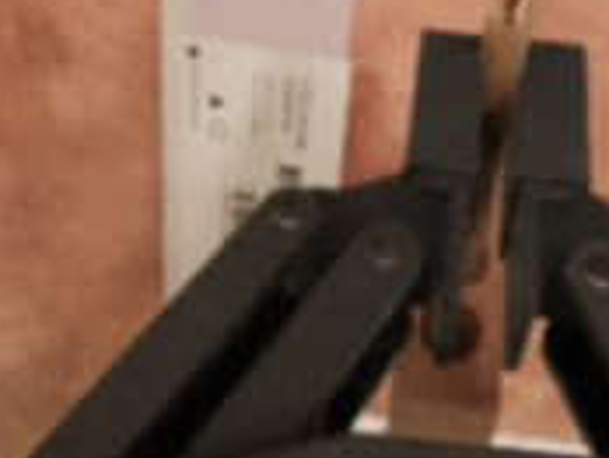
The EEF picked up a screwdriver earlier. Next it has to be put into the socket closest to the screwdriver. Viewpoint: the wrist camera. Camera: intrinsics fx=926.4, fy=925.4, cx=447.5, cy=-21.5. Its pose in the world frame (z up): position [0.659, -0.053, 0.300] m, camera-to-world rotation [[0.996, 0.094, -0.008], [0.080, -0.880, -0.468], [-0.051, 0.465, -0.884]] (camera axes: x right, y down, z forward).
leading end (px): (465,263)
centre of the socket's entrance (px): (450,329)
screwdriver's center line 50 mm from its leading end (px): (505,41)
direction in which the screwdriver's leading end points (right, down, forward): [-0.08, 0.72, 0.69]
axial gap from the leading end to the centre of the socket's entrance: 29 mm
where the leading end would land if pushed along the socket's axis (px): (450,347)
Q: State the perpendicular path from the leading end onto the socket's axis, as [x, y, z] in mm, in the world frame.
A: [-0.1, 0.9, -3.1]
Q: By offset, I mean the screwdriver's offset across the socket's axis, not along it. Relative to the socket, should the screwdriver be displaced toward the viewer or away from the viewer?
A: Away from the viewer
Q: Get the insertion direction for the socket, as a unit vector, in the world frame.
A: [-0.02, -0.96, -0.27]
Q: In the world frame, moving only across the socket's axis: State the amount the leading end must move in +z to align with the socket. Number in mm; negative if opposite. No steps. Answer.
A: -3
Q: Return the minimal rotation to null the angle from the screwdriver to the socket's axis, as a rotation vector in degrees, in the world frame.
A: [0, 0, 0]
